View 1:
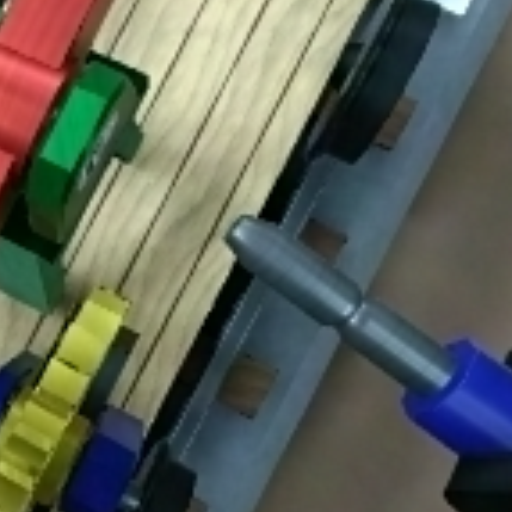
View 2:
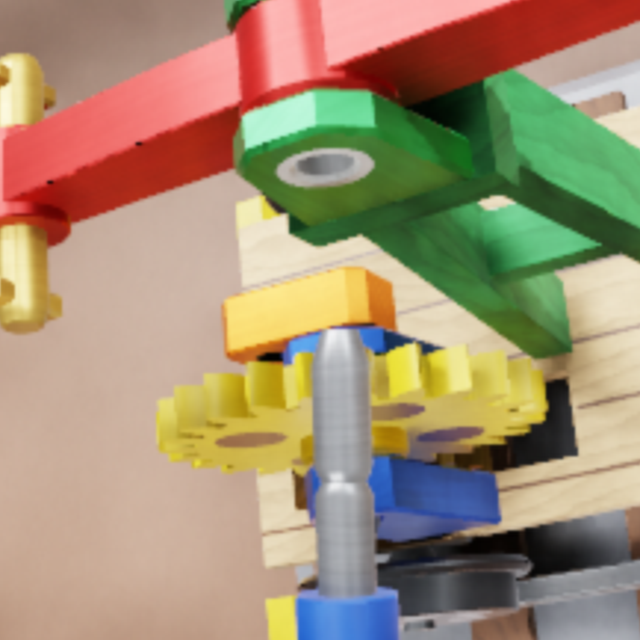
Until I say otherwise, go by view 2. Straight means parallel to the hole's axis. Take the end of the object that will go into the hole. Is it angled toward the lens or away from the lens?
Toward the lens

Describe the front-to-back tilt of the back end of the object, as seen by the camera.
Leaning away from the camera

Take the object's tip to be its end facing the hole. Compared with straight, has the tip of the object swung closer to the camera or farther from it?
closer

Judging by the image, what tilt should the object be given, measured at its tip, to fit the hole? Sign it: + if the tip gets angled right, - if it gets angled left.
-4°

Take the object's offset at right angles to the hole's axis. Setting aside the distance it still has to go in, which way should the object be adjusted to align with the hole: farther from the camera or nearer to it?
Nearer
